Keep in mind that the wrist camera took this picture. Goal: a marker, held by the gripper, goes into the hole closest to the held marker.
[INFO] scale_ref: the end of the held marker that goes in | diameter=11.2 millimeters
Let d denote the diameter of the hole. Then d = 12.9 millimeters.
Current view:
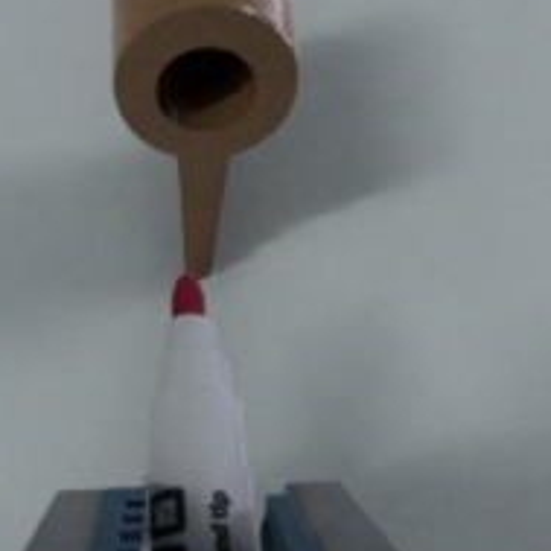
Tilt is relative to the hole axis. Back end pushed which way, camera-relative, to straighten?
Away from the camera.
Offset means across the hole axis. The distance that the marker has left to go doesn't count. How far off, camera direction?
3 mm too far from the camera.
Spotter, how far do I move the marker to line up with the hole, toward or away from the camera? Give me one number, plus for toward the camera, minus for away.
+3 mm
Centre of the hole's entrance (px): (206, 92)
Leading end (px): (186, 275)
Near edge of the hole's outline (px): (205, 47)
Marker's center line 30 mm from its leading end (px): (198, 506)
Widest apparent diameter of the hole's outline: 101 px
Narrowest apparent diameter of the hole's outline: 83 px
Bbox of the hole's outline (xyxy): [155, 47, 256, 131]
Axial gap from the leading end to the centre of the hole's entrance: 24 mm
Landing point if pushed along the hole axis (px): (179, 111)
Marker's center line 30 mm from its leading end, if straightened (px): (197, 510)
